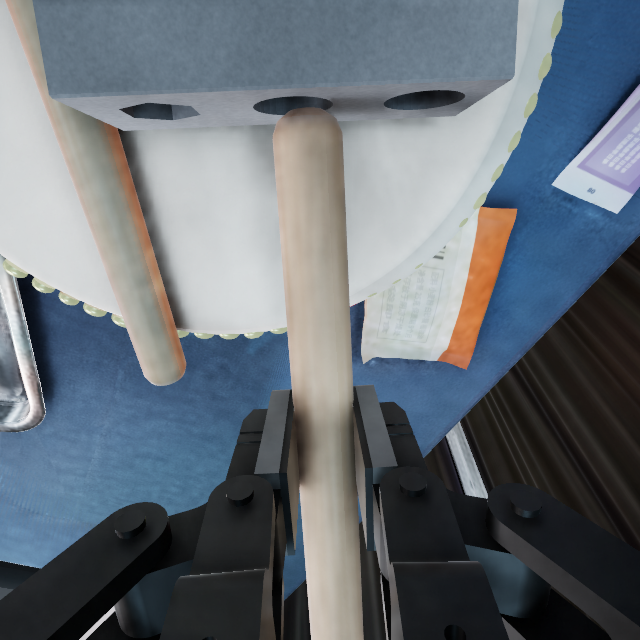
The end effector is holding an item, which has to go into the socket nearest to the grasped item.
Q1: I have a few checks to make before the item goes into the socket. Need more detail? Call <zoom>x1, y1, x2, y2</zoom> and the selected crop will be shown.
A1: <zoom>200, 60, 540, 400</zoom>
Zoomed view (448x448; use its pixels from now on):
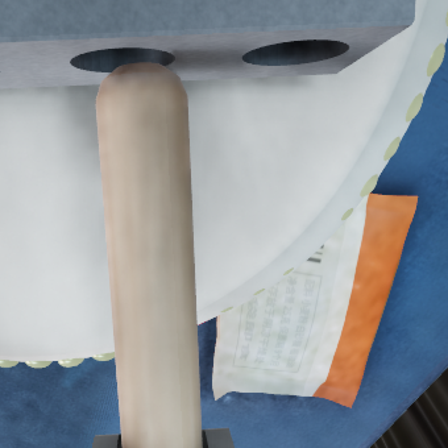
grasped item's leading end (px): x=139, y=67
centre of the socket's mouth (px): x=122, y=61
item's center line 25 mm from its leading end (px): x=148, y=219
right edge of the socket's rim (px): x=175, y=59
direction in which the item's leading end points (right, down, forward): [-0.06, -0.97, -0.24]
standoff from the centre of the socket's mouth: 1.2 mm
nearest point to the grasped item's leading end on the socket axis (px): x=123, y=68

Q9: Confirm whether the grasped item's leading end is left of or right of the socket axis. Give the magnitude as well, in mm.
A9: 2.8 mm right

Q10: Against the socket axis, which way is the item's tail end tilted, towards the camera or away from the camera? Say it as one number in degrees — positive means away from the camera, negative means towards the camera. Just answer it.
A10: 0

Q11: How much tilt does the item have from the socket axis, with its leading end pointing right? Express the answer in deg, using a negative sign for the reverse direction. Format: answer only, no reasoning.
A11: -1
